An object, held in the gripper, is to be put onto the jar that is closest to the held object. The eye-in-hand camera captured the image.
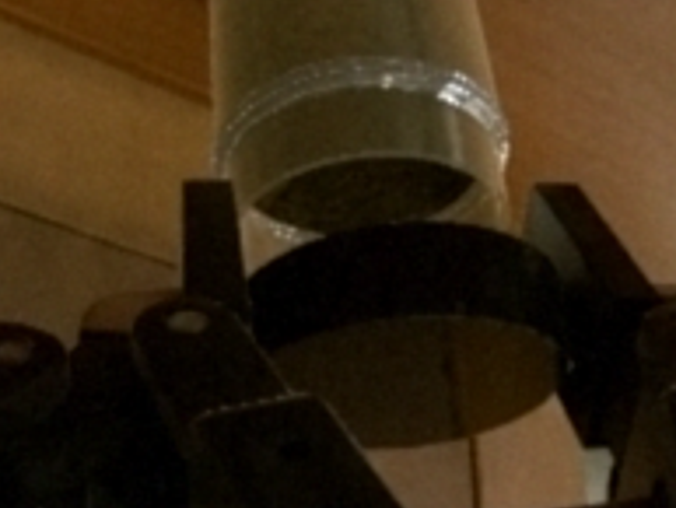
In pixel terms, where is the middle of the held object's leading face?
(395, 307)

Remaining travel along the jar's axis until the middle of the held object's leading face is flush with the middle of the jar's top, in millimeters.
12 mm

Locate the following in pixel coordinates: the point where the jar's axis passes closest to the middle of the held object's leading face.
(377, 308)

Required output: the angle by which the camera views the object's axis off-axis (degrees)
63 deg

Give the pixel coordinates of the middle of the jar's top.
(369, 237)

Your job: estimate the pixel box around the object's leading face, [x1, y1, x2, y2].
[229, 220, 559, 376]

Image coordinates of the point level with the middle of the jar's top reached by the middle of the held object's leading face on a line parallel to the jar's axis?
(387, 236)

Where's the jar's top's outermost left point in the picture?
(227, 254)

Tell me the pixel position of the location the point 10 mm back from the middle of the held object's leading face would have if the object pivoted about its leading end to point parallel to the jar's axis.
(402, 373)

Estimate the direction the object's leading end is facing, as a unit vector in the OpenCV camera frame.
[0.02, -0.81, 0.58]

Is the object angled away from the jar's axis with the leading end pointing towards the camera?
Yes

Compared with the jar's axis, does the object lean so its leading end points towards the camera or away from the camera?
Towards

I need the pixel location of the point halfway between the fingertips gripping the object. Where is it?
(379, 246)

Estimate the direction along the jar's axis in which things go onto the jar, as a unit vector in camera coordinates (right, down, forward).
[0.02, -0.79, 0.61]

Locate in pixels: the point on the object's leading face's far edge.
(401, 374)

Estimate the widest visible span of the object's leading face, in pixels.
332 px

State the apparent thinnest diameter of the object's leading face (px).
153 px
